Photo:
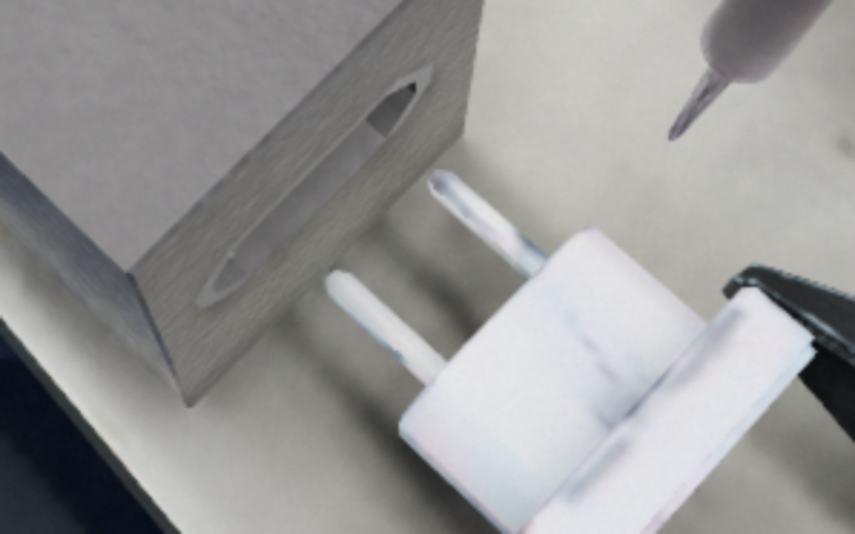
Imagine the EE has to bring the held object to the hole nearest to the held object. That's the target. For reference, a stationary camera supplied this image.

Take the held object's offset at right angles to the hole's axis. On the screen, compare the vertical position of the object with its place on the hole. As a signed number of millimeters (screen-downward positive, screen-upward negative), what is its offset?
-2.0 mm

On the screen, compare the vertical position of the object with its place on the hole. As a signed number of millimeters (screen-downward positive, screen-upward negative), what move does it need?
+2.0 mm

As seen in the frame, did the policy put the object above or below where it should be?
Above
